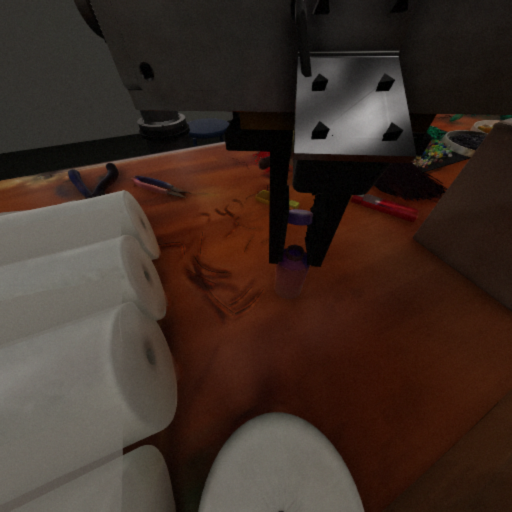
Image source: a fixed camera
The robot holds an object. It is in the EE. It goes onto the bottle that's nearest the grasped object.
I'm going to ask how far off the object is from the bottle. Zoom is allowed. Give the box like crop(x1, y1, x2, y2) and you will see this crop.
crop(250, 190, 350, 290)
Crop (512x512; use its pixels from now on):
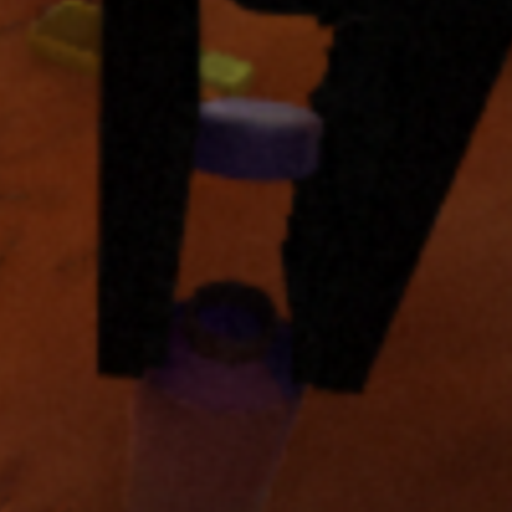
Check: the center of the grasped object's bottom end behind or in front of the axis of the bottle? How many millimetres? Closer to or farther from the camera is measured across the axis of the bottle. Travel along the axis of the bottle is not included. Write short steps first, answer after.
Lower end at (248, 165), bottle at (232, 313)
Gap along the axis ≈ 17.9 mm
Pushed straight on, it lands at (229, 259)
Its miss has a component of 52.4 px away from the viewer
Scale that way ≈ 4.97 px/mm
Offset = 52.4 / 4.97 = 10.5 mm
Answer: behind, 10.5 mm
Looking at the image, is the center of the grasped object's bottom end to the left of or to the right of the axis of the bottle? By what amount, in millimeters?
left, 2.0 mm
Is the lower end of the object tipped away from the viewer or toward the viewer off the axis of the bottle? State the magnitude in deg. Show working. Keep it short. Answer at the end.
If it were straight, the object would be seen about 51° from end-on
It's seen about 73° from end-on
Its top leans 73 - 51 = 22° away from the viewer, so its lower end points toward the viewer
Answer: toward, 22°
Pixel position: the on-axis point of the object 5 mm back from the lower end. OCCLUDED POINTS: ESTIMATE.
(252, 128)
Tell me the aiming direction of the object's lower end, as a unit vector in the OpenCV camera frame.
[-0.03, 0.89, 0.46]
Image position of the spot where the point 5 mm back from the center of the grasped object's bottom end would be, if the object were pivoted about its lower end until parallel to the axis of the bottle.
(254, 135)
